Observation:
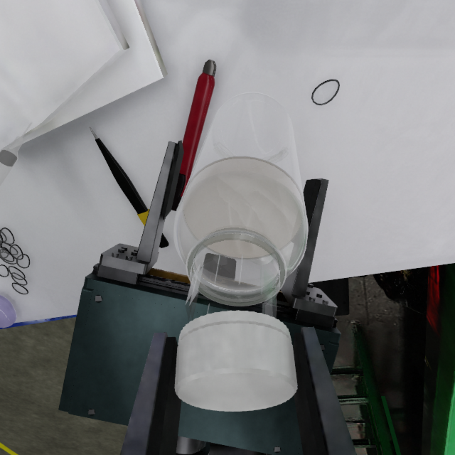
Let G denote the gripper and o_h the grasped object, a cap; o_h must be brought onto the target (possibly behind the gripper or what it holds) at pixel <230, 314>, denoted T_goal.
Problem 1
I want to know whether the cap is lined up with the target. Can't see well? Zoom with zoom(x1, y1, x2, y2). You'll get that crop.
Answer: zoom(130, 250, 310, 430)
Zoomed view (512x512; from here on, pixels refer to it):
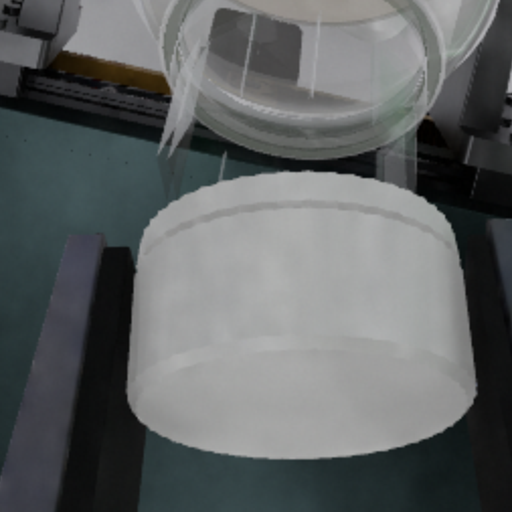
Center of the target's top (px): (286, 183)
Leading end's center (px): (297, 250)
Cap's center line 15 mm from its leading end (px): (300, 377)
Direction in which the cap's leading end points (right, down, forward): [-0.01, -0.73, 0.69]
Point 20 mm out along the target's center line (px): (270, 328)
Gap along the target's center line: 6.8 mm
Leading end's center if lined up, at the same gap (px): (281, 228)
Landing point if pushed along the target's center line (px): (301, 204)

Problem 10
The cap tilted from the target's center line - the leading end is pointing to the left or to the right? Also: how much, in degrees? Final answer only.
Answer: Left, 7 degrees

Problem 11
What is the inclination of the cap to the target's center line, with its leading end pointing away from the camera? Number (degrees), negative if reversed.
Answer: -10

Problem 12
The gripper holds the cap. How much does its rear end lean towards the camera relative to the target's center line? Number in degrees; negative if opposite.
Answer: -10

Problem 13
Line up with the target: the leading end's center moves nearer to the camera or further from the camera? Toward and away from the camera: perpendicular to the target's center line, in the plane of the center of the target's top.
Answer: Nearer
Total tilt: 12 degrees
